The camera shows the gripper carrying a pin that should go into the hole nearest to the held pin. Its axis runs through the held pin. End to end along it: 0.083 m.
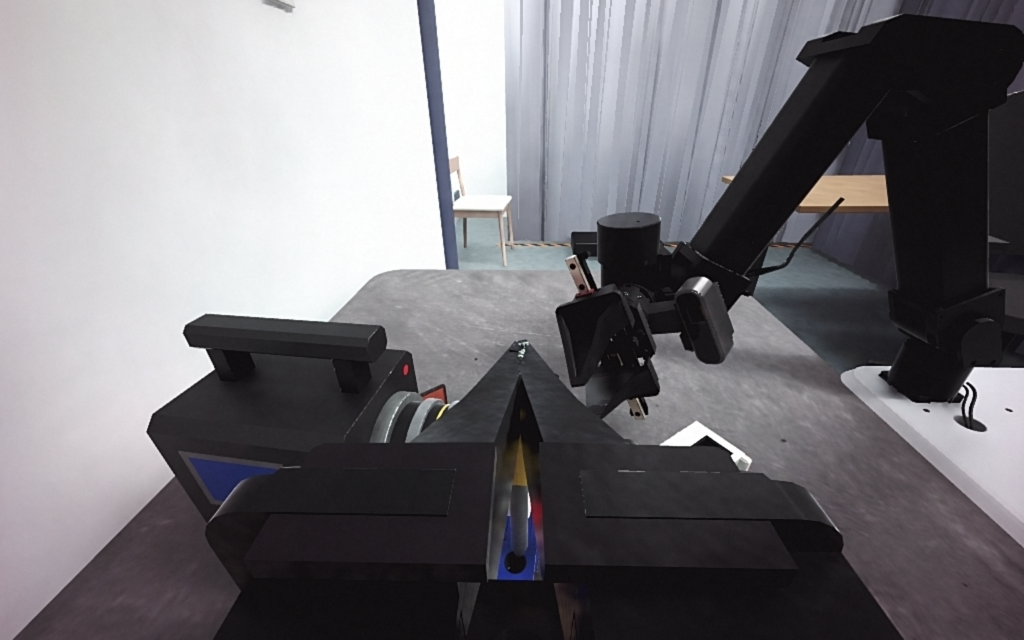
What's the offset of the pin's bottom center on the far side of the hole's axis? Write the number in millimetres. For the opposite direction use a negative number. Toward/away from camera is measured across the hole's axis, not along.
4
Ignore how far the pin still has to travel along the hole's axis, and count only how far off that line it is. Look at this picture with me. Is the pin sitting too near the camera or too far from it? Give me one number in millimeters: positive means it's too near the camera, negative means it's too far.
-4 mm
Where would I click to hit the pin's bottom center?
(519, 551)
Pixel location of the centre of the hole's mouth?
(515, 562)
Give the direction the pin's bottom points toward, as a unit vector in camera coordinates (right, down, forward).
[0.01, 0.88, 0.48]
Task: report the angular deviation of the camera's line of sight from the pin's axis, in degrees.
30°
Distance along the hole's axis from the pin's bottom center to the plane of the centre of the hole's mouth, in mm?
1 mm
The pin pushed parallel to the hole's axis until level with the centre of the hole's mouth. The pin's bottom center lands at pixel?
(519, 553)
